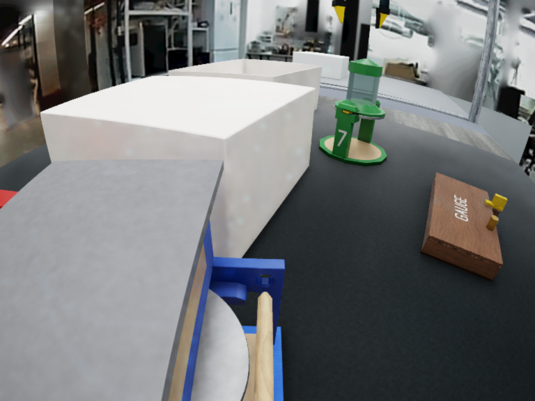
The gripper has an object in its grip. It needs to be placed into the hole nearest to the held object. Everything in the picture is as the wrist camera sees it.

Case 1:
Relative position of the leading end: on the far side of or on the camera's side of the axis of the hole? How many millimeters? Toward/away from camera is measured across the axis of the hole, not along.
far side, 1.7 mm
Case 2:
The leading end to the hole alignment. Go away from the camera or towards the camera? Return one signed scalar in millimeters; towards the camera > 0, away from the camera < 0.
1.7
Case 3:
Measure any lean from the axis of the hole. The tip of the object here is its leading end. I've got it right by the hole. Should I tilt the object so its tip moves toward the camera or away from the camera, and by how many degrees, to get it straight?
Tip toward the camera, 12.4°
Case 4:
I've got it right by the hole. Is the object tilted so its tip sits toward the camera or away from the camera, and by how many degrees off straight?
Tip away from the camera, 12.4°
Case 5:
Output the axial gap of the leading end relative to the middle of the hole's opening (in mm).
8.3 mm
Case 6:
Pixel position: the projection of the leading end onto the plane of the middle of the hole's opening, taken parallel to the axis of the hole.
[265, 282]
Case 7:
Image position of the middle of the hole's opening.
[265, 280]
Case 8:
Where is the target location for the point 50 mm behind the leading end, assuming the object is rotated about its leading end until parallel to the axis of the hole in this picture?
[264, 373]
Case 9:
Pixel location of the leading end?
[265, 293]
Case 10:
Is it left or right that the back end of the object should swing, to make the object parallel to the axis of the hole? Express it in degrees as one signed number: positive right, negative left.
0.4
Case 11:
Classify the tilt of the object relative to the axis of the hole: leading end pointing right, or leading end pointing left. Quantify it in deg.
right, 0.4°
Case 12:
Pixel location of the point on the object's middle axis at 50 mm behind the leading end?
[264, 363]
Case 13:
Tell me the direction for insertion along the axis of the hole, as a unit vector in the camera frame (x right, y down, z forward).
[0.00, -0.56, 0.83]
